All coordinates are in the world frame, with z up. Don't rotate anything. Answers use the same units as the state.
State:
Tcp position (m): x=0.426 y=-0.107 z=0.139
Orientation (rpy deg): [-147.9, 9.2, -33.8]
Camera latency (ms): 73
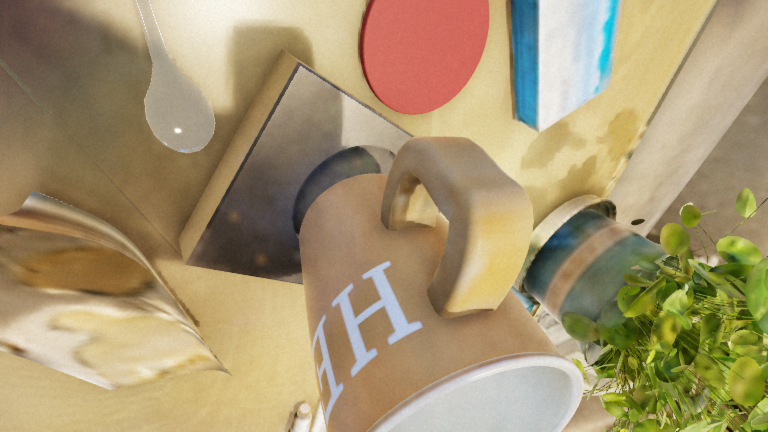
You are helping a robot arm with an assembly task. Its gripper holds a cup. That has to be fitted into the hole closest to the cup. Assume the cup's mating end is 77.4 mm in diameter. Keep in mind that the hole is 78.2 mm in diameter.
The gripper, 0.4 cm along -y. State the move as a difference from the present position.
x=0.000 y=-0.004 z=0.000

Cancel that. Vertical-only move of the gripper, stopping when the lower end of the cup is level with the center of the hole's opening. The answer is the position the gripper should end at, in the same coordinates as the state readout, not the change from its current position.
x=0.426 y=-0.107 z=0.121

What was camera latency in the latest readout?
73 ms
